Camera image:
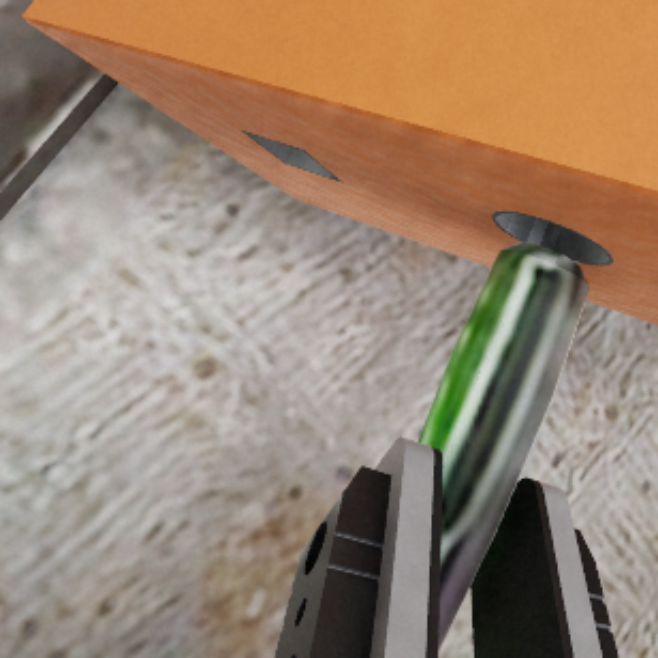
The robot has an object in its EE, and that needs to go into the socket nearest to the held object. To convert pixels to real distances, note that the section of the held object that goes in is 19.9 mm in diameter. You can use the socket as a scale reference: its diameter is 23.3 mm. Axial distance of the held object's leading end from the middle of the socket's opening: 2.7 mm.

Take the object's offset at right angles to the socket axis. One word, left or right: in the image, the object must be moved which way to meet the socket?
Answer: left

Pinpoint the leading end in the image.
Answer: [549, 256]

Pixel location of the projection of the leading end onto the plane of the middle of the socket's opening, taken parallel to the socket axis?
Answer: [553, 244]

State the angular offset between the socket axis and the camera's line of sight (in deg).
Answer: 76°

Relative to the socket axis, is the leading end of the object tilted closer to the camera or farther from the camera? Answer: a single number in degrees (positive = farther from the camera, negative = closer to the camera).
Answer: -1

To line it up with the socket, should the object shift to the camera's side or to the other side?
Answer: the camera's side

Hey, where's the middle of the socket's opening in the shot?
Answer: [551, 240]

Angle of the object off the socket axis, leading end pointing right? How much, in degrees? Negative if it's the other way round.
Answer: 1

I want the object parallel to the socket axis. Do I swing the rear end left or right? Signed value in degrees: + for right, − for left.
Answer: 1

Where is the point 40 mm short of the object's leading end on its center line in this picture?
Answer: [468, 458]

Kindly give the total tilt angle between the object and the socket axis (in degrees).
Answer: 1°
